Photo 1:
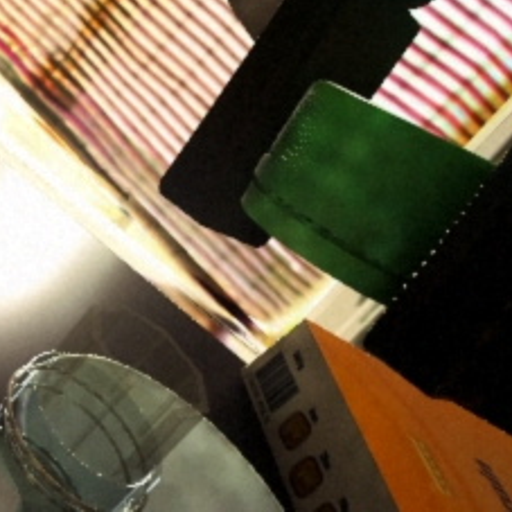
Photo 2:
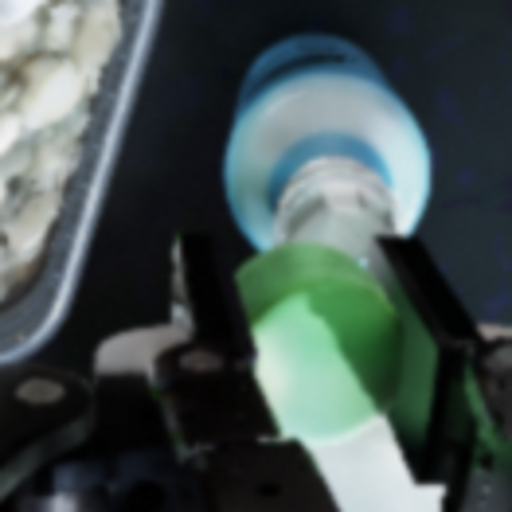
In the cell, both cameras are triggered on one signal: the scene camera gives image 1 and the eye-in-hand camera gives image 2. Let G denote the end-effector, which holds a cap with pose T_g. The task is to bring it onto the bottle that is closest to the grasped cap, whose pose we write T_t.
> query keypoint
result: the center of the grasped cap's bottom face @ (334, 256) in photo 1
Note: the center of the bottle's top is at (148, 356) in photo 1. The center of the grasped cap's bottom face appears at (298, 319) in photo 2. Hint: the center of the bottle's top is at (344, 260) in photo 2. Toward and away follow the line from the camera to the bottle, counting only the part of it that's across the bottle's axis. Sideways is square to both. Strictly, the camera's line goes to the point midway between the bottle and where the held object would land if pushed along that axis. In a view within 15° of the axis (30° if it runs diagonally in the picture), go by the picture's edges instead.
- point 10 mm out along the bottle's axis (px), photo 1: (191, 308)
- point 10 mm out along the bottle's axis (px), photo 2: (347, 278)
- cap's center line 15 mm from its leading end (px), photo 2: (317, 358)
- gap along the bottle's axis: 29 mm
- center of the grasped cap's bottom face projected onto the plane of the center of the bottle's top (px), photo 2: (295, 262)
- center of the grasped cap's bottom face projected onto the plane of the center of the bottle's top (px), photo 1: (190, 407)
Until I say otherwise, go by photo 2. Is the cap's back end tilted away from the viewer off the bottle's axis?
yes
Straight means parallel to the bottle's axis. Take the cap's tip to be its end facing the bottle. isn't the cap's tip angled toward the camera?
yes
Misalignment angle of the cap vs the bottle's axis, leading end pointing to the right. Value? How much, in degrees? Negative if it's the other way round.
-9.1
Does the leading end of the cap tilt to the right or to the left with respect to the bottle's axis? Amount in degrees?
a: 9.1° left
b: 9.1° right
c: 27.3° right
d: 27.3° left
a
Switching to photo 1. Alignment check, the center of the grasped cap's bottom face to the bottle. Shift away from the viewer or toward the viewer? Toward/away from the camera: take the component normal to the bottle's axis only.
away
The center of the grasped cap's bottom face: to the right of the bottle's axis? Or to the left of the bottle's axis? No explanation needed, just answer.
right
